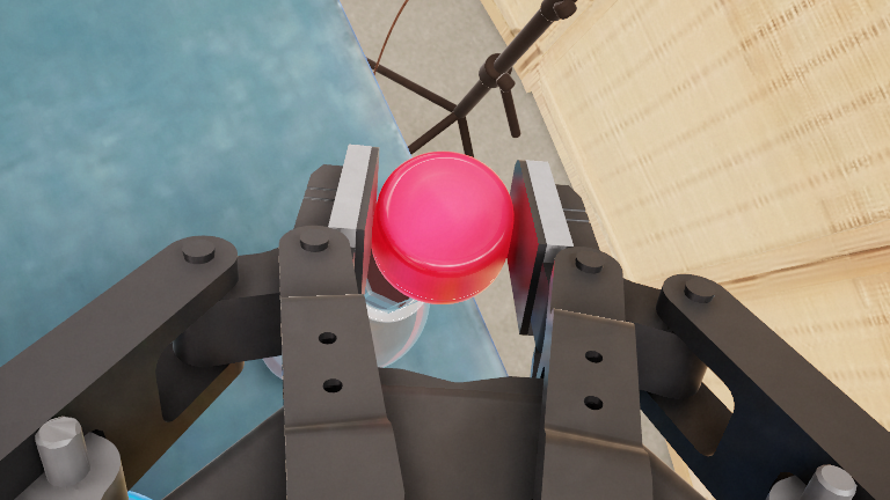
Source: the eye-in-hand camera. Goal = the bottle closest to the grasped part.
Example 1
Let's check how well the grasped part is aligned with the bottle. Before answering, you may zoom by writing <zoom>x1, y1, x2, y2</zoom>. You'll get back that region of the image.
<zoom>260, 110, 560, 410</zoom>
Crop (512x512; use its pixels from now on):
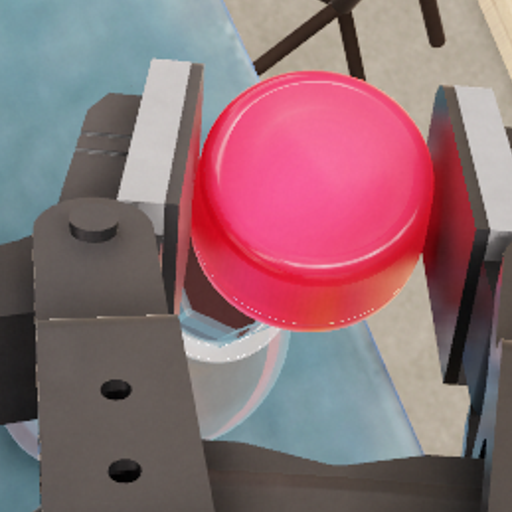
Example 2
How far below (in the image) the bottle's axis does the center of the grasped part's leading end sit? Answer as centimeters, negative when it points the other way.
0.53
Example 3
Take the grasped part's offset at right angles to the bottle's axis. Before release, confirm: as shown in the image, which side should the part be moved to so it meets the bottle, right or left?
Right
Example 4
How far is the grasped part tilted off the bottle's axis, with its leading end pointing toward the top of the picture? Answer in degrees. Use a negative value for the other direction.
-10
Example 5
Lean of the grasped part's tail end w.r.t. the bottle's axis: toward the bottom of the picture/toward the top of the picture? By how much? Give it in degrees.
Up, 10 deg
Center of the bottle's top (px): (237, 266)
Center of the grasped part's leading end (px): (307, 222)
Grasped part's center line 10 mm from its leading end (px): (313, 192)
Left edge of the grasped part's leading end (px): (190, 223)
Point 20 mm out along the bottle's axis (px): (265, 245)
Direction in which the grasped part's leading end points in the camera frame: [-0.09, 0.37, 0.92]
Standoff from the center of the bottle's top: 6.20 cm
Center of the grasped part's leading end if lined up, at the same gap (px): (343, 187)
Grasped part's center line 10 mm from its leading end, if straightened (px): (329, 205)
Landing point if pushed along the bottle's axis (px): (208, 293)
